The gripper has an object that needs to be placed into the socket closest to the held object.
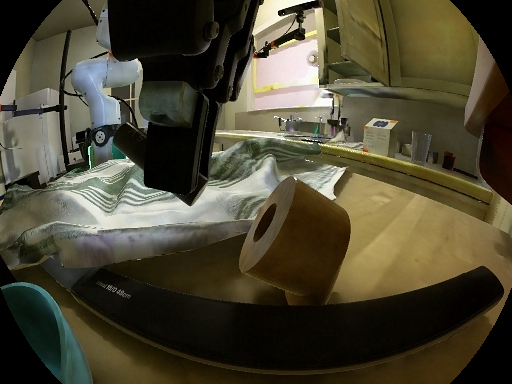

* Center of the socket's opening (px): [264, 222]
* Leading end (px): [201, 194]
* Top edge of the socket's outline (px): [274, 202]
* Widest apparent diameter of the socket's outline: 45 px
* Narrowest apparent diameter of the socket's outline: 11 px
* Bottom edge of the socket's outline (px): [253, 242]
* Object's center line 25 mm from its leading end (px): [157, 161]
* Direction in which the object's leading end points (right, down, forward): [0.81, 0.58, 0.13]
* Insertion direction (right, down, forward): [0.86, 0.49, 0.12]
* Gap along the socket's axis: 28 mm
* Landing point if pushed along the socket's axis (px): [258, 226]
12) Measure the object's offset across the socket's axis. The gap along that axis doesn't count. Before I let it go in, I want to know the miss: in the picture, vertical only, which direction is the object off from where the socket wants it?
Down
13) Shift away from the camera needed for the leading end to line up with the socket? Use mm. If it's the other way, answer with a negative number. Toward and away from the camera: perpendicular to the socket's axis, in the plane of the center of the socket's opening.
-6
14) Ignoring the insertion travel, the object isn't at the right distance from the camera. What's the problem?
It's too far from the camera.
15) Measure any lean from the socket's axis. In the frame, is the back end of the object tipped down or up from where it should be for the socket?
up
